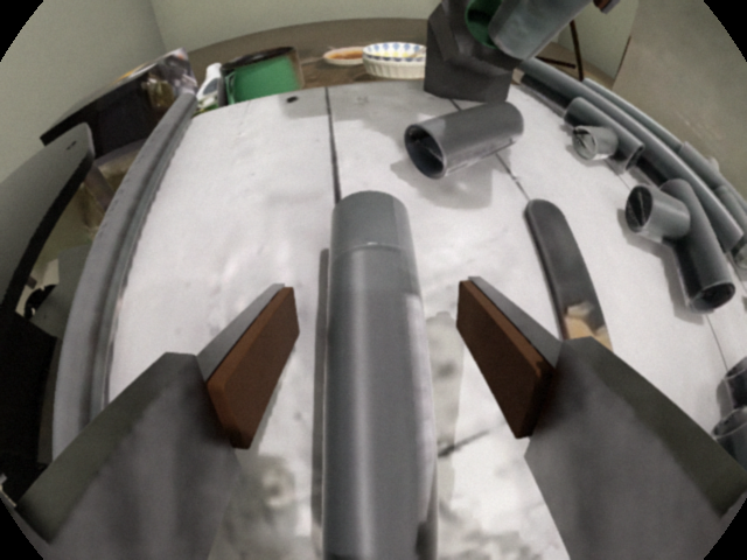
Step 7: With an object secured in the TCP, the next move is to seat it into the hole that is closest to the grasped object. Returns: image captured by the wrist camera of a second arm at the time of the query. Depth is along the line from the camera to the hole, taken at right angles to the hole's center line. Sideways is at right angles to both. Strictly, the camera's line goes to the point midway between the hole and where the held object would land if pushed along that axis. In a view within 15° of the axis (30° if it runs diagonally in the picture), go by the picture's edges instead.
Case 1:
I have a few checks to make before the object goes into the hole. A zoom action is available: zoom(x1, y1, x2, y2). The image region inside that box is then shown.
zoom(430, 0, 570, 140)
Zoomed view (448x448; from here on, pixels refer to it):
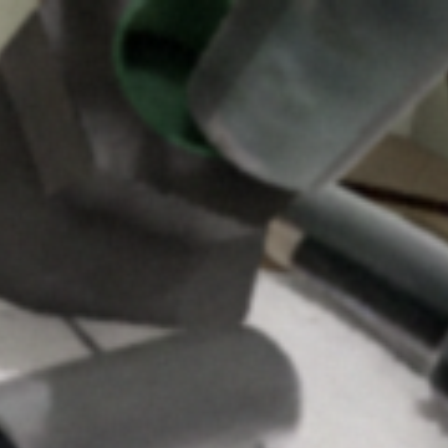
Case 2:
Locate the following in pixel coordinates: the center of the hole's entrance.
(208, 69)
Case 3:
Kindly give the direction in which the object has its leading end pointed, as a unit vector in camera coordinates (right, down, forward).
[-0.02, -0.15, 0.99]
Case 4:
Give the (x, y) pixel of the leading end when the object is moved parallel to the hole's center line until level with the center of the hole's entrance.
(245, 129)
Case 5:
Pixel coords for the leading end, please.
(270, 119)
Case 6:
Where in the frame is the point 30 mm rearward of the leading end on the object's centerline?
(343, 28)
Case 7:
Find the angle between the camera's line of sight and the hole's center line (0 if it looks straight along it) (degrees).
30.8°
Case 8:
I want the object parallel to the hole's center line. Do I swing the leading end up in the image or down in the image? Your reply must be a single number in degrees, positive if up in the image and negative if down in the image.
19.4
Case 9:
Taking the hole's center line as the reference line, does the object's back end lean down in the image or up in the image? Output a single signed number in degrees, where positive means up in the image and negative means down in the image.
19.4
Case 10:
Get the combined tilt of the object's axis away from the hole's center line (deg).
23.1°
